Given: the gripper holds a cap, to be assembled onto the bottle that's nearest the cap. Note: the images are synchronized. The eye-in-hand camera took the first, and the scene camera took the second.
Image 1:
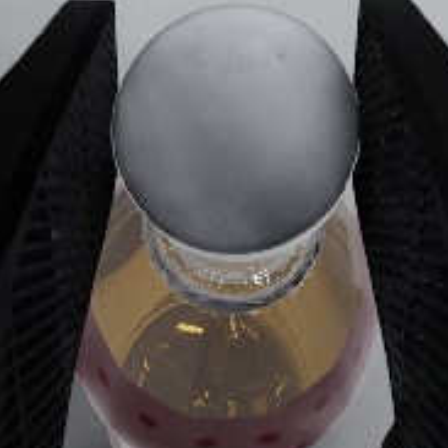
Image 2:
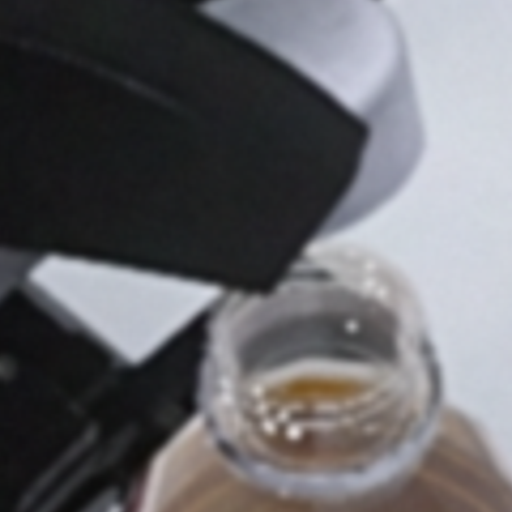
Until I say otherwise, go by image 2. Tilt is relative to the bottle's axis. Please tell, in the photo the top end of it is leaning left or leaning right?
left
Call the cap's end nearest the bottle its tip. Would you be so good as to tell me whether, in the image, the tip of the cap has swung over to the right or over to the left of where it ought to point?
It has swung 10° over to the right.
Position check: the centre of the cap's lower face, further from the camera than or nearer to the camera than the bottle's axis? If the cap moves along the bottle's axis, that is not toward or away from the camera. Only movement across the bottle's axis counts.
further
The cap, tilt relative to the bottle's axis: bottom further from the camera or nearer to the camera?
nearer
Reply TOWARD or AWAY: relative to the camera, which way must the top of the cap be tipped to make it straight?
TOWARD
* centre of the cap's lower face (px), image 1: [238, 140]
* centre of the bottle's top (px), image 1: [238, 184]
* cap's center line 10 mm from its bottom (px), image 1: [236, 124]
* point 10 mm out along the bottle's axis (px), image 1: [242, 161]
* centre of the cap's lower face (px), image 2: [285, 157]
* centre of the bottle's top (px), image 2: [319, 319]
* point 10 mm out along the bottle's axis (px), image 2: [316, 262]
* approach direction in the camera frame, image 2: [0.10, 0.64, 0.76]
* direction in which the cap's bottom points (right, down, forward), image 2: [0.27, 0.71, 0.65]
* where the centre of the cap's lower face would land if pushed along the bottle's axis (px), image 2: [297, 309]
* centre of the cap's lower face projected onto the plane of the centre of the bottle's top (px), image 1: [231, 203]
